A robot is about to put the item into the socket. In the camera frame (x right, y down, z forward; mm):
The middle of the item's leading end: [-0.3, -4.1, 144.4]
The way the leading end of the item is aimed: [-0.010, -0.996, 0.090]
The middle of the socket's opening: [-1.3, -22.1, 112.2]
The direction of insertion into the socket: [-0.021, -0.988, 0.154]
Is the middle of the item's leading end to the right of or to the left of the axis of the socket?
right

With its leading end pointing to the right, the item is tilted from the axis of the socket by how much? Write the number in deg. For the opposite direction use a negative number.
+1

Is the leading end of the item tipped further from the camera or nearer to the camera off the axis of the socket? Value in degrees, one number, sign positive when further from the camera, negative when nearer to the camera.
-4

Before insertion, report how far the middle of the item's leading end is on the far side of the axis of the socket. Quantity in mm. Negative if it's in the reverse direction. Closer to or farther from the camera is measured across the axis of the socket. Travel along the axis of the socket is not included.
+35
